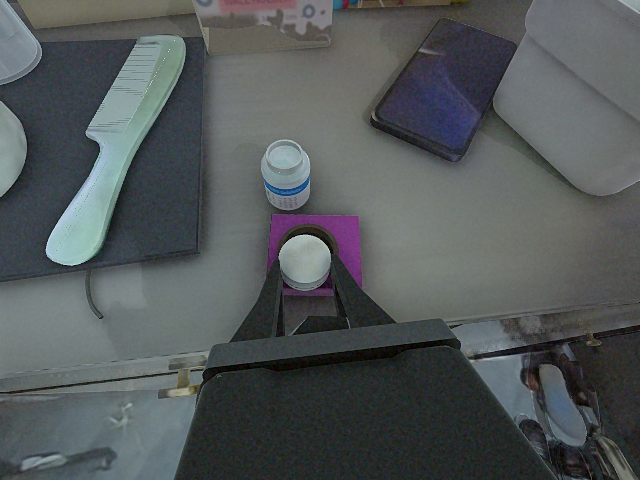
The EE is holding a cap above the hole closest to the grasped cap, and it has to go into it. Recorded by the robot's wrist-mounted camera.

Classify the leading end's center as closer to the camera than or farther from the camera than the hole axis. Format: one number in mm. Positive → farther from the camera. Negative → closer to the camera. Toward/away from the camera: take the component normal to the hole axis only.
-11
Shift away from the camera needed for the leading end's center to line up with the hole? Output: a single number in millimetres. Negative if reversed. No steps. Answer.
11
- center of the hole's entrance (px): [308, 250]
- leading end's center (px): [304, 265]
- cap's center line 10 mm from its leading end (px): [305, 259]
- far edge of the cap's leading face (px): [304, 242]
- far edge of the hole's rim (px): [307, 226]
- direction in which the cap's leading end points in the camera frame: [-0.06, 0.42, 0.91]
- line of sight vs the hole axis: 23°
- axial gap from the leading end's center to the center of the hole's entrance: 5 mm
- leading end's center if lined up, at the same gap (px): [308, 246]
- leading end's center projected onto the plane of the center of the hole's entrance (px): [304, 269]
